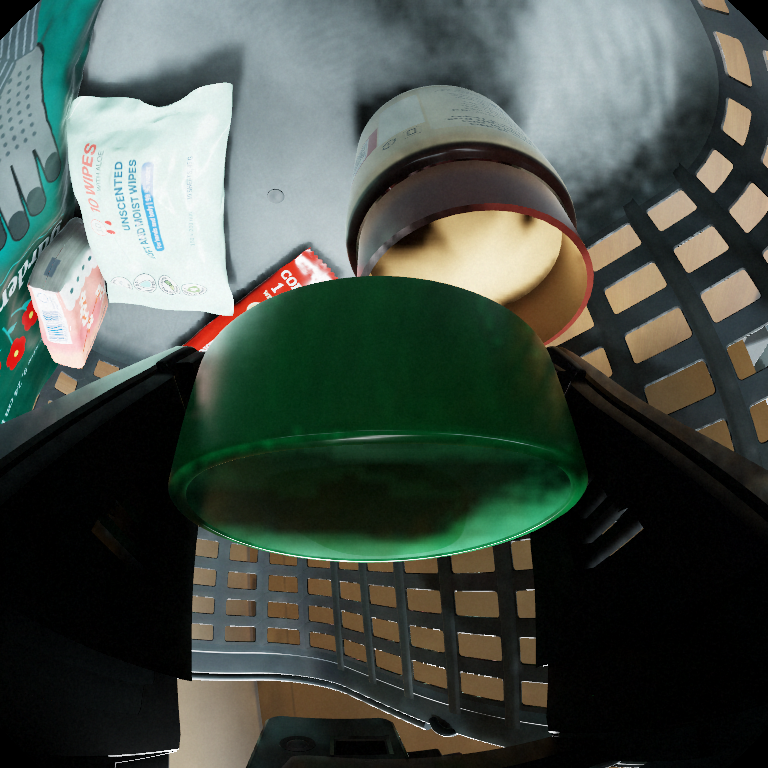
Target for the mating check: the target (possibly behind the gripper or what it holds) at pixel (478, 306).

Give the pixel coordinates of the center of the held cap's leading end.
(376, 425)
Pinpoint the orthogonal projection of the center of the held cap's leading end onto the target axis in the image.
(499, 425)
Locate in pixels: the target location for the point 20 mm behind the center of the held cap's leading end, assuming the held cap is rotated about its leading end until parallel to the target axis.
(376, 532)
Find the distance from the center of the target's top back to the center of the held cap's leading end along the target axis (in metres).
0.0307 m
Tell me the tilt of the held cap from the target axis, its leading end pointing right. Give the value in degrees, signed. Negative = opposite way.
-3
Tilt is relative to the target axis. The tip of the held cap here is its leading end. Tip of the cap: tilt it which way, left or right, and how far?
3° to the right
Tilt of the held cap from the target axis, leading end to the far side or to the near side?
Far side
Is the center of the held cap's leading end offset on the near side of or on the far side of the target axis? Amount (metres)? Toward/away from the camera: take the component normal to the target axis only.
Near side, 0.0054 m
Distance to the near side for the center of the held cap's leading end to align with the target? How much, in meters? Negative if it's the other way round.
-0.0054
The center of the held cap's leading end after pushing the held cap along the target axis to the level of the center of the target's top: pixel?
(377, 301)
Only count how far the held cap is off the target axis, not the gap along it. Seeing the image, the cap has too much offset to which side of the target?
The left
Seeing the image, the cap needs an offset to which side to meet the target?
The right
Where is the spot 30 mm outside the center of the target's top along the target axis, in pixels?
(499, 422)
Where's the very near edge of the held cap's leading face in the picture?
(321, 280)
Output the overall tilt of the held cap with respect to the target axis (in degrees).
9 degrees
